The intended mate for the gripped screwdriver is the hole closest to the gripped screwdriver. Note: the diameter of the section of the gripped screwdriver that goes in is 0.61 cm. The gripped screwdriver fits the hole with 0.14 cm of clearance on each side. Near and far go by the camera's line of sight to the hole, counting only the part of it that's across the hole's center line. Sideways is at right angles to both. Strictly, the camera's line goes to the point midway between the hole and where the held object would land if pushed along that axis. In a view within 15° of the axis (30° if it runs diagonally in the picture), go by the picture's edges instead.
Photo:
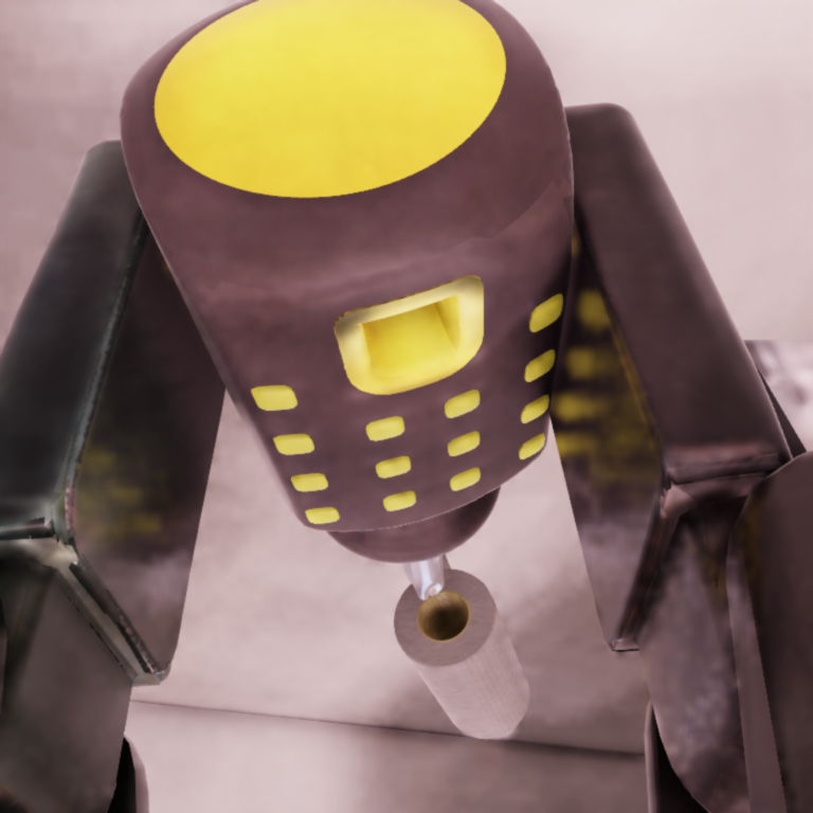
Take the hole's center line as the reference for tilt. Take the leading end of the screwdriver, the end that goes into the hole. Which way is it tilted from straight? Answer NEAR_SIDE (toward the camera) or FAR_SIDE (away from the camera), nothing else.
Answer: FAR_SIDE

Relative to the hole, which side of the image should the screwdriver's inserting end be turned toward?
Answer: Right

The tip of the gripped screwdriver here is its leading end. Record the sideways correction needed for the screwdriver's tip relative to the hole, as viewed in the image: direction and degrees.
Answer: Right, 6°

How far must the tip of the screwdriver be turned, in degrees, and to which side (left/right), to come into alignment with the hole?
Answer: 6 degrees, right

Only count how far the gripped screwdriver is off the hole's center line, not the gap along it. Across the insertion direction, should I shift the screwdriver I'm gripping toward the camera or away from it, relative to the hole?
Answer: I should shift it toward the camera.

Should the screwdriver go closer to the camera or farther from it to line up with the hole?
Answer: Closer

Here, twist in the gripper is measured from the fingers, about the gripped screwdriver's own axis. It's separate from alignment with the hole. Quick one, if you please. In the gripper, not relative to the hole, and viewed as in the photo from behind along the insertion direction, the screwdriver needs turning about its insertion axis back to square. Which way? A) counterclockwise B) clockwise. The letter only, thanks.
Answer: B
